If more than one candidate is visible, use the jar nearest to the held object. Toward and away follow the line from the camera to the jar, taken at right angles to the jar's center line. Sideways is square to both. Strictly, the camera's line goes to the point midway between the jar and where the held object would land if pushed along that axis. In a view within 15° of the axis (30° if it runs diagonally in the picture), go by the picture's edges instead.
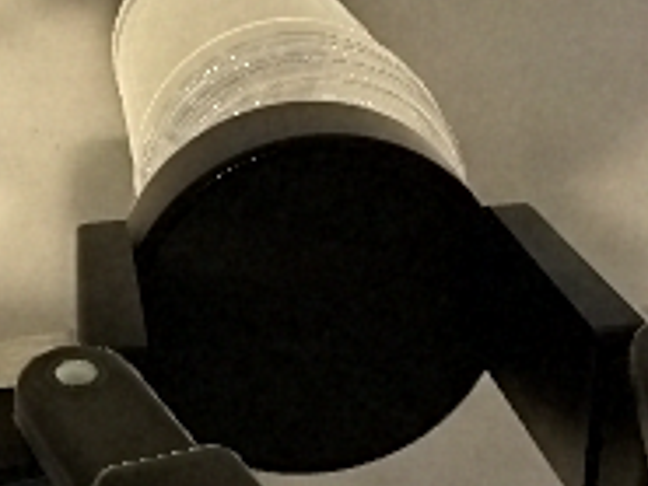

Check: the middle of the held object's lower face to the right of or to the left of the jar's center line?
left
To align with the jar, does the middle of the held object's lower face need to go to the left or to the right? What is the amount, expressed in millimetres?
right, 5.0 mm
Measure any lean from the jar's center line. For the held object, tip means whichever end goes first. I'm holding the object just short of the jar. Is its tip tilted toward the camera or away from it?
Toward the camera.
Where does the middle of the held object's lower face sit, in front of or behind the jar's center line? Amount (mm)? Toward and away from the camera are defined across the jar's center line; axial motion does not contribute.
behind, 2.4 mm
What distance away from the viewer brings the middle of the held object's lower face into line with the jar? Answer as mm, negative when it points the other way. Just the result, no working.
-2.4
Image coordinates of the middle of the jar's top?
(317, 228)
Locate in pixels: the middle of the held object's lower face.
(297, 270)
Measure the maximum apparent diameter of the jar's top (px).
310 px
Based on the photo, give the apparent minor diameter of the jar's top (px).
277 px
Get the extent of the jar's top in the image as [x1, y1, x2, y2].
[163, 80, 471, 364]
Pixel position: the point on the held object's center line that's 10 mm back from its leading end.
(311, 306)
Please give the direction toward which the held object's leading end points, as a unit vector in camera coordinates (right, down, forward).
[-0.05, -0.38, 0.92]
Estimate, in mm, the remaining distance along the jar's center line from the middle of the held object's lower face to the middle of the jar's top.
4.4 mm
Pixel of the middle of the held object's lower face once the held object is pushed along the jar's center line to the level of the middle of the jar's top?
(291, 256)
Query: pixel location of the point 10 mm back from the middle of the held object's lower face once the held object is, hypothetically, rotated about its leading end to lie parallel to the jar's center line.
(311, 302)
